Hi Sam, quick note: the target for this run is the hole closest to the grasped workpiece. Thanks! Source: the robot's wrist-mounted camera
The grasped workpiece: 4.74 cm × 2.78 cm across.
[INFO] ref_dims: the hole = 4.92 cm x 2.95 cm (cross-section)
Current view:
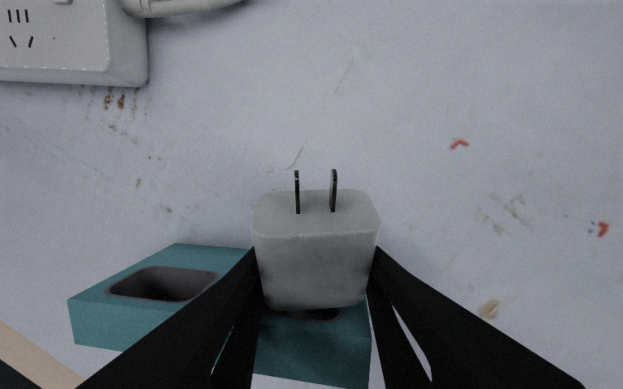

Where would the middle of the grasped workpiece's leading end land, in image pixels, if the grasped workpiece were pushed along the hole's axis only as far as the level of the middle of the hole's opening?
(313, 297)
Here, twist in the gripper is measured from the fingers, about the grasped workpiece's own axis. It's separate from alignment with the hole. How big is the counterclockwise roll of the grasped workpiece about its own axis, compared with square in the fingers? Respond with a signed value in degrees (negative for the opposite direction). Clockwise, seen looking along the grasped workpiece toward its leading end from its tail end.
3
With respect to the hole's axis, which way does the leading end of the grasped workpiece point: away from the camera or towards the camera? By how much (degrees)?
24 degrees away
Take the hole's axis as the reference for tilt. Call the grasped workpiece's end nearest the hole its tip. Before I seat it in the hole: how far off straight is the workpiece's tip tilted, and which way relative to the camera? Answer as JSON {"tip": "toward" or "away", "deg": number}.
{"tip": "away", "deg": 24}
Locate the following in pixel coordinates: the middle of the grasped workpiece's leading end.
(313, 284)
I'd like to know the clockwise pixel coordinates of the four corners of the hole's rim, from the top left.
(256, 276), (340, 284), (339, 322), (232, 309)
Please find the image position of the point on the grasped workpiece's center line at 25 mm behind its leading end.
(314, 250)
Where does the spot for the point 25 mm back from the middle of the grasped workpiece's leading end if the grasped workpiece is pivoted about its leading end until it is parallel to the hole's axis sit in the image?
(315, 237)
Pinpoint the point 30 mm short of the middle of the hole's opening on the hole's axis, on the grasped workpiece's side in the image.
(291, 240)
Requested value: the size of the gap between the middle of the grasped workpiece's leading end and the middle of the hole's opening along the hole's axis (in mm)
7.1
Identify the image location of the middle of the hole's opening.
(291, 296)
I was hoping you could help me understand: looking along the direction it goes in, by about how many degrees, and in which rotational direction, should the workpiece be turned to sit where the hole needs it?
13° clockwise
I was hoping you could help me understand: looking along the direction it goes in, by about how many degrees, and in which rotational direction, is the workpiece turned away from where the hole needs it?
13° counterclockwise
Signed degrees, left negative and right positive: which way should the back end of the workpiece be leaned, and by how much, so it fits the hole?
+2°
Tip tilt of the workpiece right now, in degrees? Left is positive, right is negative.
-2°
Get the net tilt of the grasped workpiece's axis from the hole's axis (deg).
25
